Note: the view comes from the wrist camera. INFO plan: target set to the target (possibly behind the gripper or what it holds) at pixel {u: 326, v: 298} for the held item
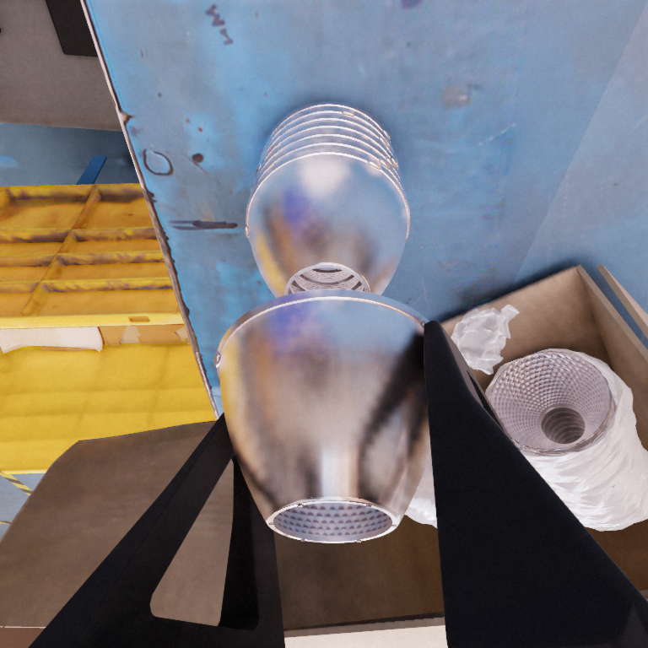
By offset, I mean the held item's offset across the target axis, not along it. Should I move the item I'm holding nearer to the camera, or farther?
I should move it nearer.

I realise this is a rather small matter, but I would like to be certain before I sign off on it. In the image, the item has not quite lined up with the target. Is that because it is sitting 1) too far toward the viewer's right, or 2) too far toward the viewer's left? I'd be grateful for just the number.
1

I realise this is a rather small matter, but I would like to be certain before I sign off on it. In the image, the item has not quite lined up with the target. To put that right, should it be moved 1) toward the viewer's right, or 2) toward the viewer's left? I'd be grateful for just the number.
2
